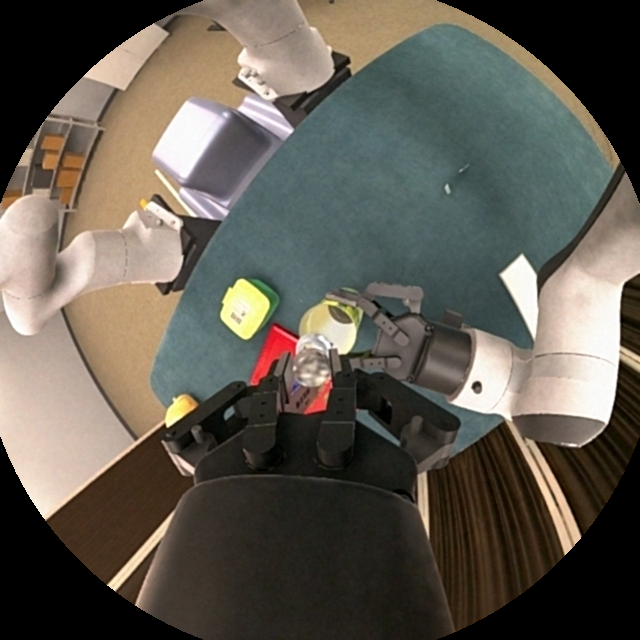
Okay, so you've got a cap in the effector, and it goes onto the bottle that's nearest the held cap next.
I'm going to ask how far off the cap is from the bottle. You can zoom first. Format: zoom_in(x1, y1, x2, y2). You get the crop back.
zoom_in(260, 280, 360, 380)
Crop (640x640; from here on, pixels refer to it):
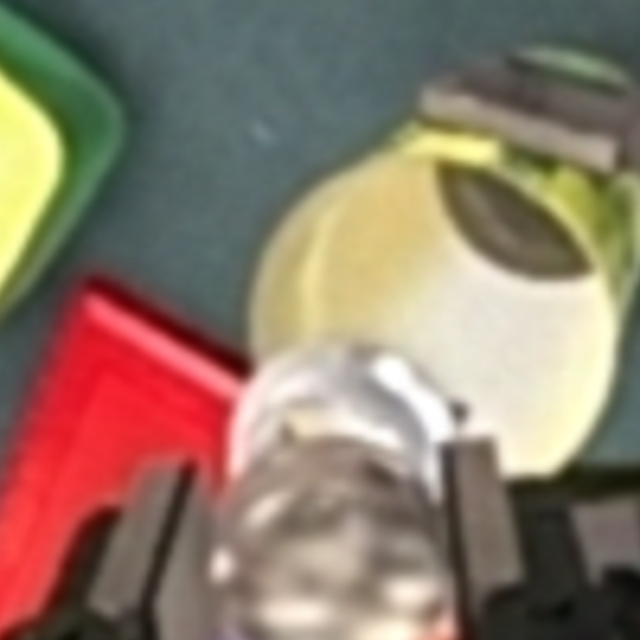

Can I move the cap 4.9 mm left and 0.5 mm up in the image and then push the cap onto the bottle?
Not yet. Swing the cap's back end 15.8° left and 6.3° up in the image, pivoting on its leading end. Then make that move, and guide it straight on.

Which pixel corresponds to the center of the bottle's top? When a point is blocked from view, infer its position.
(321, 486)

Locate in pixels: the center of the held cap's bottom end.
(329, 535)

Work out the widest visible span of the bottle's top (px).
194 px

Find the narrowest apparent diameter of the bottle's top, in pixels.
168 px

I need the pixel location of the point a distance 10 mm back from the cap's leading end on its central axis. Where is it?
(328, 581)

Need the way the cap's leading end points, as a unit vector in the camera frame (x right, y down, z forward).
[-0.02, -0.36, 0.93]

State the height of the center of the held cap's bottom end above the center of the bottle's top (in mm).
12.6 mm

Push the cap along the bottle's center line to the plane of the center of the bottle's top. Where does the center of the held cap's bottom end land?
(358, 494)
